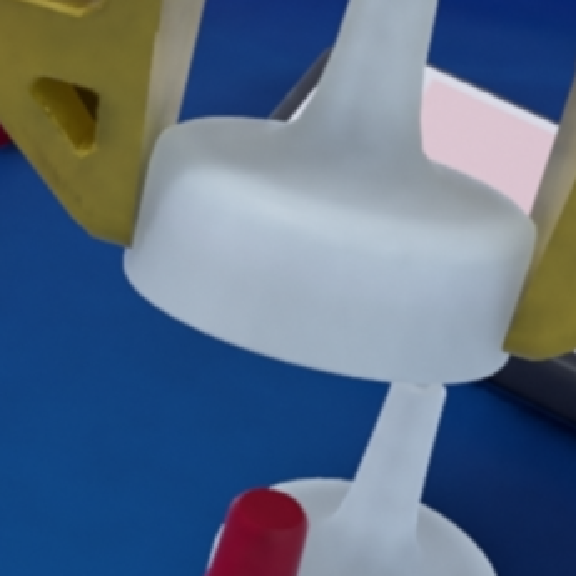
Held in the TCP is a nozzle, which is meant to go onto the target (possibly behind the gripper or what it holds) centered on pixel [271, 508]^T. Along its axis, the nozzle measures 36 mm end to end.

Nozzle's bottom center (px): (316, 307)
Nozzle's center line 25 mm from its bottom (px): (392, 8)
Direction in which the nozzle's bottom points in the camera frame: [-0.24, 0.92, 0.30]
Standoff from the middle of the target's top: 22.2 mm
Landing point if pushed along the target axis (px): (258, 516)

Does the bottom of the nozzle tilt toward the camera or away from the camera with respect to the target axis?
Toward

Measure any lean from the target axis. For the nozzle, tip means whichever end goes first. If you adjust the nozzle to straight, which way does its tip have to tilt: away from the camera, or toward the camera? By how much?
Away from the camera, 15.4 degrees

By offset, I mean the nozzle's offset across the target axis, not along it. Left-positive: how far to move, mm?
-1.0 mm

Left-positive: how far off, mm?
1.0 mm

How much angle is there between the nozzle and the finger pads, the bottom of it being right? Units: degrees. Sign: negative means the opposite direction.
1.1

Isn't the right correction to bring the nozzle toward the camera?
No

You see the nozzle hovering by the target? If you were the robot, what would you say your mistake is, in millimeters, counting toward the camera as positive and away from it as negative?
+1.6 mm
